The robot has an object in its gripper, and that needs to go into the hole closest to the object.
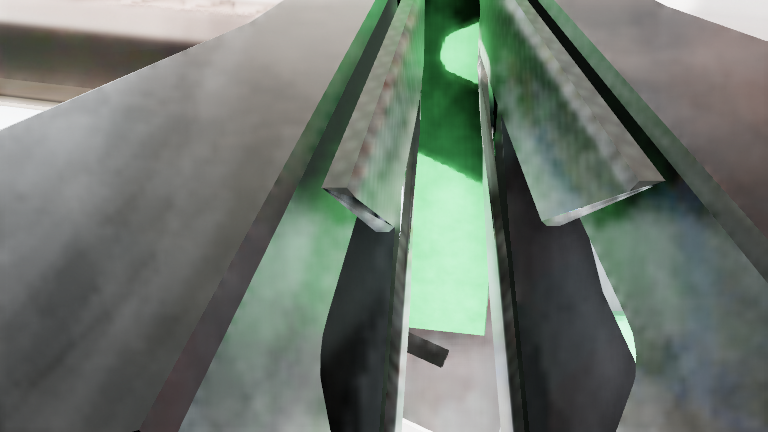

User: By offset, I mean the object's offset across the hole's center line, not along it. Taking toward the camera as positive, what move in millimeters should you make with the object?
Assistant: -2 mm
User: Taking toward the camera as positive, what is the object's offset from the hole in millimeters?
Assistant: 2 mm
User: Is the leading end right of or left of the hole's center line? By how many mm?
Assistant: 4 mm right
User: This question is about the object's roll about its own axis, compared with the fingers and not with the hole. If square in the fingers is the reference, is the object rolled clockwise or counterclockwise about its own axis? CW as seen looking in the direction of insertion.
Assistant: Clockwise
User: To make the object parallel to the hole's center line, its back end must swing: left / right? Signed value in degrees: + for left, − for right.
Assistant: -13
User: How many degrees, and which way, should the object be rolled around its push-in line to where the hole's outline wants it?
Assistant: 13° clockwise.
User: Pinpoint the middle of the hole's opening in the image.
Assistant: (410, 343)
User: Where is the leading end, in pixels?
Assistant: (447, 324)
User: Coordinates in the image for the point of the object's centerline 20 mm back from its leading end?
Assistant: (449, 223)
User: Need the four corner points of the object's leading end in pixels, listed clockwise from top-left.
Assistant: (410, 312), (486, 319), (484, 336), (407, 328)
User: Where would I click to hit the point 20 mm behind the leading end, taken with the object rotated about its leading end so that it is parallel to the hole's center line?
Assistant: (485, 231)
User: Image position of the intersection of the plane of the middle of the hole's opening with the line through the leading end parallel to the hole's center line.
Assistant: (431, 360)
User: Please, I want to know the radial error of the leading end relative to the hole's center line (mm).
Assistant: 4
